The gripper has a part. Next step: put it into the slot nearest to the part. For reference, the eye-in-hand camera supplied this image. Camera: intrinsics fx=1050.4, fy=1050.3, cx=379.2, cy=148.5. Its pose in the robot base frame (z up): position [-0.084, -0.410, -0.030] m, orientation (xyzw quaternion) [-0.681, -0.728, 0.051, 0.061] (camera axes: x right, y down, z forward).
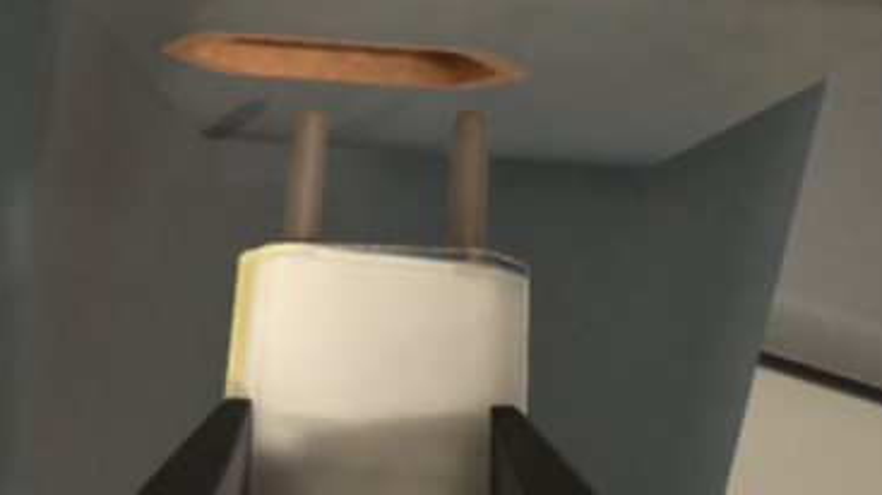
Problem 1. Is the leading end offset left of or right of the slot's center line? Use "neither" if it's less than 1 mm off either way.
right
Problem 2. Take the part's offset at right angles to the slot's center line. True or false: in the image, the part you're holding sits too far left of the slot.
False
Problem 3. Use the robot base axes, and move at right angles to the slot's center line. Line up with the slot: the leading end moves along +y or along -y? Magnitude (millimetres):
6 mm -y
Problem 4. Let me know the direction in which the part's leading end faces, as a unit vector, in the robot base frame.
[-0.98, 0.00, -0.18]
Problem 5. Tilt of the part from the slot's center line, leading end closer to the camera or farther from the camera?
farther
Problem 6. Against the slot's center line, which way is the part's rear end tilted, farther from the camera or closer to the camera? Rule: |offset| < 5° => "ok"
closer
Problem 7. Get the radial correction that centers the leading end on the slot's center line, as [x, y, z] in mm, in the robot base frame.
[0.0, -6.1, -1.2]
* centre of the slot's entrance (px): [345, 63]
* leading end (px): [390, 111]
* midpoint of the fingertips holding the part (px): [369, 446]
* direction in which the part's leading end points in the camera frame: [0.06, -0.94, 0.33]
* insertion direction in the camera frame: [0.07, -0.99, 0.16]
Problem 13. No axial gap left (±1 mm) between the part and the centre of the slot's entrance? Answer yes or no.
no
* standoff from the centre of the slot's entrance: 6 mm
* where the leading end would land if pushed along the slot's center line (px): [393, 64]
